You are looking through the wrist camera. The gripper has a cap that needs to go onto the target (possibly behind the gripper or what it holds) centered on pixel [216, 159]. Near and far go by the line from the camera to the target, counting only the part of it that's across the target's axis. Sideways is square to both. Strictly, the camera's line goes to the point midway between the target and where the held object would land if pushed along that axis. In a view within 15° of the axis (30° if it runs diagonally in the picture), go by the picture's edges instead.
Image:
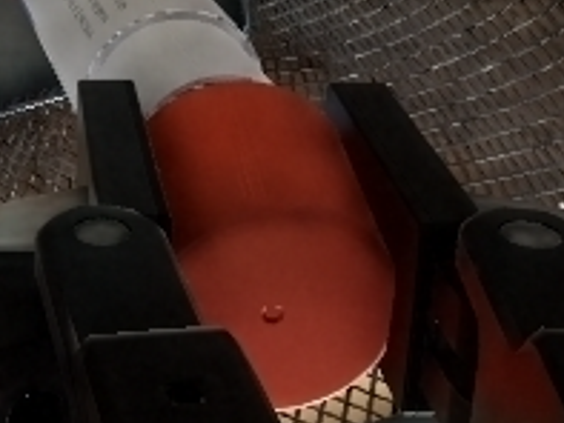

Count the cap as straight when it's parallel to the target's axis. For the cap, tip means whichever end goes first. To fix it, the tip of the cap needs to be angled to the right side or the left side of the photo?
It needs to be angled to the left side.
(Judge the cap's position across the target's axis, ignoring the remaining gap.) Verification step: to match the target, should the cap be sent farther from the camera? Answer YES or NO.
YES
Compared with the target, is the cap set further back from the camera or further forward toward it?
Further forward
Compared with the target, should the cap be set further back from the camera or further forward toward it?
Further back
